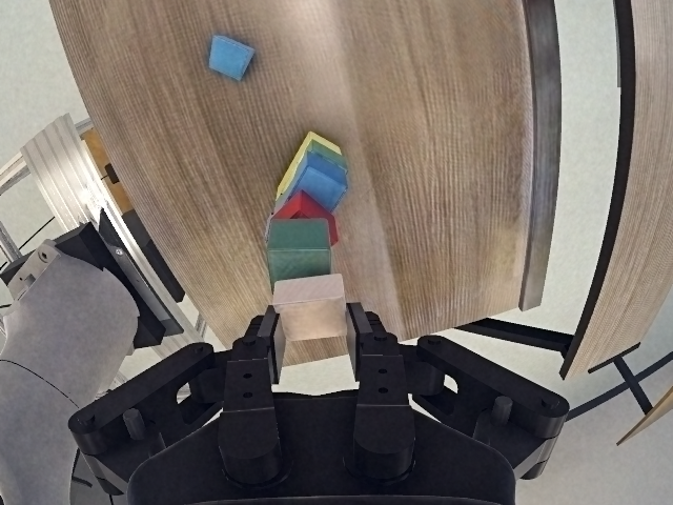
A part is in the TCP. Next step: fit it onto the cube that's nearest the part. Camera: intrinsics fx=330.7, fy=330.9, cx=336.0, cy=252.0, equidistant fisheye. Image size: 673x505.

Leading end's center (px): (312,297)
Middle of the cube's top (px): (300,274)
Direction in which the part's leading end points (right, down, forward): [-0.06, -0.66, 0.75]
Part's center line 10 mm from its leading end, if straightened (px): (313,311)
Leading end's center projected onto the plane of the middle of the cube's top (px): (312,286)
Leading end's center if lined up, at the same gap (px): (299,284)
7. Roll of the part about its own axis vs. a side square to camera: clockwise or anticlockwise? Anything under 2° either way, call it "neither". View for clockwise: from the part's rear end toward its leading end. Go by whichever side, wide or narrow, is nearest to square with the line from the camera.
Anticlockwise
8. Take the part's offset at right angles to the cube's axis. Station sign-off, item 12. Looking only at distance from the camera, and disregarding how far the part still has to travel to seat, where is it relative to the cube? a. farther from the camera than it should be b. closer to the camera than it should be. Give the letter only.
a
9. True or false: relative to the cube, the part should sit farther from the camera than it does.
False
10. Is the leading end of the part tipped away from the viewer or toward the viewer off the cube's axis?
Toward
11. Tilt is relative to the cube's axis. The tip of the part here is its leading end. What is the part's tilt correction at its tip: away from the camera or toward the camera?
The tip needs 6.0° away from the camera.
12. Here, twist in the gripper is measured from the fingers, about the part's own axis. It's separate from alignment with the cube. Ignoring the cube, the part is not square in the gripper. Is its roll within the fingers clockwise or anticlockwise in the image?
Anticlockwise
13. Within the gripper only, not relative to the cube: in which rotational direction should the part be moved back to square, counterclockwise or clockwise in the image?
Clockwise
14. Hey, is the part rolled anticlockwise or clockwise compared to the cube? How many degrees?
7.9° anticlockwise
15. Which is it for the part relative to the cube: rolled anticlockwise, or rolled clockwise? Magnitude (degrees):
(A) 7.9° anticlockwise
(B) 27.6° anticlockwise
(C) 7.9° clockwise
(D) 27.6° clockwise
A
